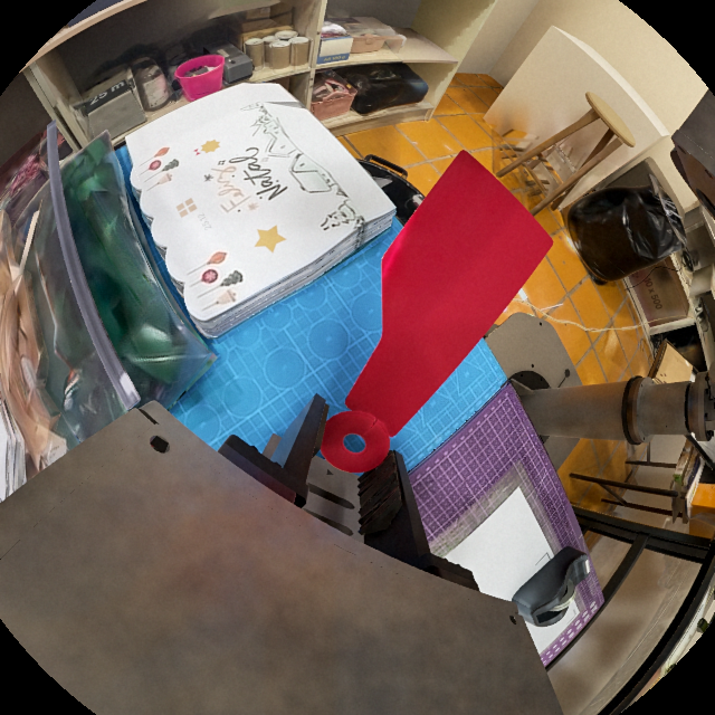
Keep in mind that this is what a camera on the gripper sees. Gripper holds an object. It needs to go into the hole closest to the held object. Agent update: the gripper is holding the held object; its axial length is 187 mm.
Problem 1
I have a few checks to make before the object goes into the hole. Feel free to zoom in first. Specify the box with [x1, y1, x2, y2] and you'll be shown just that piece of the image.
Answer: [160, 210, 540, 590]
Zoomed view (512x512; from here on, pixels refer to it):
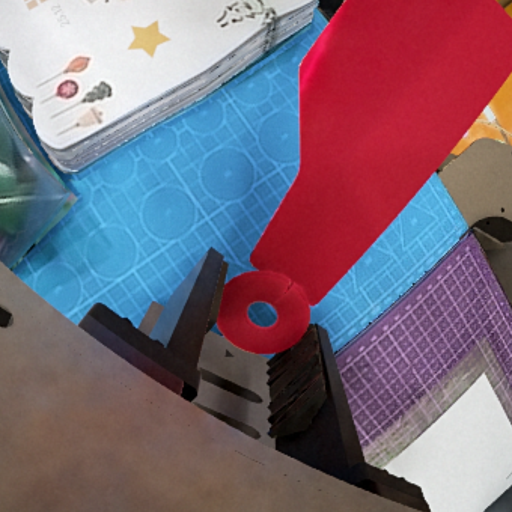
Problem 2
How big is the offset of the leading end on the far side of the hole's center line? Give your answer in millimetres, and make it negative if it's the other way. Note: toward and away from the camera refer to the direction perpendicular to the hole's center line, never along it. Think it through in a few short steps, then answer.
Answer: Leading end at (240, 349), hole at (223, 383)
Gap along the axis ≈ 24.3 mm
Pushed straight in, it lands at (214, 385)
Its miss has a component of 6.5 px toward the camera
Scale that way ≈ 1.39 px/mm
Offset = 6.5 / 1.39 = 4.7 mm
Final answer: -4.7
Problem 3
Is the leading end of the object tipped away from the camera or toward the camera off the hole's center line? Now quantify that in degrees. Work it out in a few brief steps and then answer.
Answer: Leading end at (240, 349)
50 mm back along its center line: (304, 249)
If it were straight, that would be at (305, 254)
The difference has a component of 4.5 px away from the camera
At about 0.82 px/mm, that's 4.5 / 0.82 = 5.5 mm
Its rear end leans asin(5.5 / 50) = 6° that way, so its leading end points toward the camera
Final answer: toward, 6 deg
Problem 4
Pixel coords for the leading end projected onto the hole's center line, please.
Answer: (249, 348)
